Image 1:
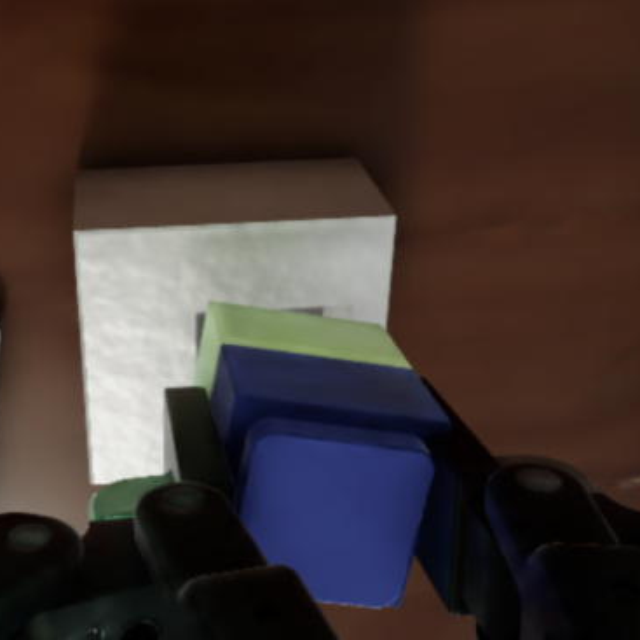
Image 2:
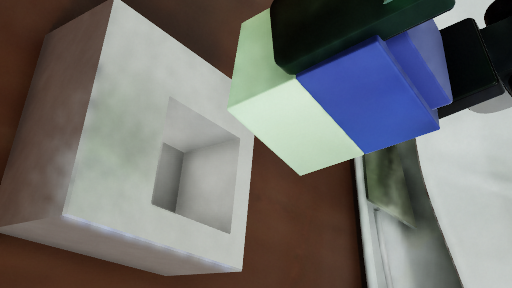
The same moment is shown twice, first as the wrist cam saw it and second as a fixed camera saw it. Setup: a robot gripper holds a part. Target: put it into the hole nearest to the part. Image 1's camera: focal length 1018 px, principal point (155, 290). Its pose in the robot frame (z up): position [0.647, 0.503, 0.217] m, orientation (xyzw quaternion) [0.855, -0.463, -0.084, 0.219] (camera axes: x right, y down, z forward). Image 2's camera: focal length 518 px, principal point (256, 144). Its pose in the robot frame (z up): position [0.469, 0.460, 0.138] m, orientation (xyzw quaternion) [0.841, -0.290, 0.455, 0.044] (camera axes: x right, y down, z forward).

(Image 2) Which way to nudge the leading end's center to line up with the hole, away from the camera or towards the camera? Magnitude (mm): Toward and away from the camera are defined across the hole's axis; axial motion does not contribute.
towards, 4 mm

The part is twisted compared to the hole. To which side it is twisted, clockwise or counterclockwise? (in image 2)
Clockwise

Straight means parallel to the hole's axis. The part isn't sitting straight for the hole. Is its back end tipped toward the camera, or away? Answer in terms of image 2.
Away

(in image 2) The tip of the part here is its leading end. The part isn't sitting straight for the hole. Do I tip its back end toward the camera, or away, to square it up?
Toward

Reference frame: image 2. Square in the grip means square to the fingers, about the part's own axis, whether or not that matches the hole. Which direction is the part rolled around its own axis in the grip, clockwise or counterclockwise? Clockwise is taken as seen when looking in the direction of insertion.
clockwise

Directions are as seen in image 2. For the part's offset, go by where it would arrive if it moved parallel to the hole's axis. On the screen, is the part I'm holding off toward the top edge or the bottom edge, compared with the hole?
top

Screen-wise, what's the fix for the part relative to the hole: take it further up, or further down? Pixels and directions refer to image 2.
Take it further down on the screen.

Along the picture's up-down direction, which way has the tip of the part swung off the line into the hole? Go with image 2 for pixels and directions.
Downward

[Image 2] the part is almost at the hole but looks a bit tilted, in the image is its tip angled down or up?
its tip is angled down.
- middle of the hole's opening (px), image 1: (272, 376)
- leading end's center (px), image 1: (278, 392)
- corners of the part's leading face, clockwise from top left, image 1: (208, 299), (382, 323), (342, 478), (178, 458)
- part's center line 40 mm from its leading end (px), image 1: (323, 510)
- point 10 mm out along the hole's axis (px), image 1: (280, 402)
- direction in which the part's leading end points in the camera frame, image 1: [-0.05, -0.33, 0.94]
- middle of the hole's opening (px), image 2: (200, 167)
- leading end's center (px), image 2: (270, 99)
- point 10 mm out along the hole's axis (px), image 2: (226, 161)
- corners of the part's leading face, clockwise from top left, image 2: (241, 22), (304, 91), (300, 176), (225, 110)
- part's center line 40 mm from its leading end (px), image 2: (409, 38)
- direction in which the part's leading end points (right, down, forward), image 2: [-0.79, 0.31, 0.53]
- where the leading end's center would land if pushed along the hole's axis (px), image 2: (198, 121)
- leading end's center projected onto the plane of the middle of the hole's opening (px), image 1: (256, 321)

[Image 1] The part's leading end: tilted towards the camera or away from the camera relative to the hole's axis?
away

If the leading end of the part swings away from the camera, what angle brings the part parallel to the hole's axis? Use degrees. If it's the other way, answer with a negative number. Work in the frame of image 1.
-7.3

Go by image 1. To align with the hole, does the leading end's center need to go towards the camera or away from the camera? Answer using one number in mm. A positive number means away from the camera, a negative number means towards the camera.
+14
